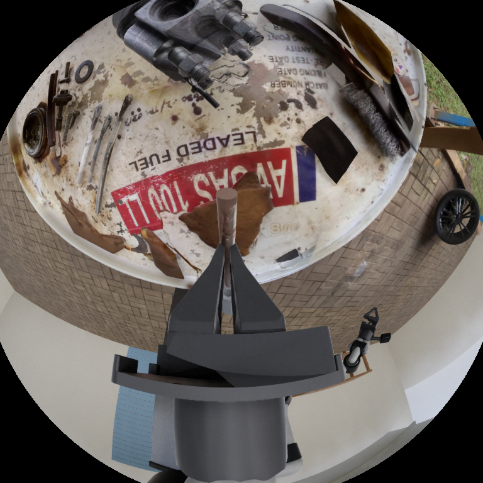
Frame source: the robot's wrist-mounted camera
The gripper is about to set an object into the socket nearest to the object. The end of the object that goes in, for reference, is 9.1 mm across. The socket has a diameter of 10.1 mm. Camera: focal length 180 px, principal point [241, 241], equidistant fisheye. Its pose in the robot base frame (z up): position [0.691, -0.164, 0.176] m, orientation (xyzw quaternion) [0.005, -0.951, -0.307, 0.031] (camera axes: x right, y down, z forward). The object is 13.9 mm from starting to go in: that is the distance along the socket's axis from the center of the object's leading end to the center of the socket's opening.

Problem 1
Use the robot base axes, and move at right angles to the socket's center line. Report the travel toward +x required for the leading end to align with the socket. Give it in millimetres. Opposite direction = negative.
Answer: -0.1
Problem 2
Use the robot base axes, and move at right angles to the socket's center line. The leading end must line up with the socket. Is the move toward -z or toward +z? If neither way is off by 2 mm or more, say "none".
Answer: none
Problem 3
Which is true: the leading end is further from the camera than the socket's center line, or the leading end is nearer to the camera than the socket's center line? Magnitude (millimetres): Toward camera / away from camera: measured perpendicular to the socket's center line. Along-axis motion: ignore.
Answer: 0.3 mm further
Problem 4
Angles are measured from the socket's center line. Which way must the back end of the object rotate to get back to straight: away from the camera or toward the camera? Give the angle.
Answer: Away from the camera, 14°
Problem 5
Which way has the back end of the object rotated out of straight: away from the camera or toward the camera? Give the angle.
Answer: Toward the camera, 14°
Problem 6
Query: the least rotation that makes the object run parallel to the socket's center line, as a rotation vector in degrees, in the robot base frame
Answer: [14, 0, 0]
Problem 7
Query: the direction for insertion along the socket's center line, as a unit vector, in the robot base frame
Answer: [0.00, 1.00, 0.00]
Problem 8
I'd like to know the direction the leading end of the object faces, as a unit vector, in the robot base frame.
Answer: [0.01, 0.97, -0.24]
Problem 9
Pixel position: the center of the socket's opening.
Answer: [228, 293]
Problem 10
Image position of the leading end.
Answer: [228, 284]
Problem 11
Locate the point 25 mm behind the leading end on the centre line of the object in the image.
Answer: [227, 271]
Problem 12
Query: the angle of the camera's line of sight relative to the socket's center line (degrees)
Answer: 38
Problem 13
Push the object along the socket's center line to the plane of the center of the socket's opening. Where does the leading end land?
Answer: [228, 292]
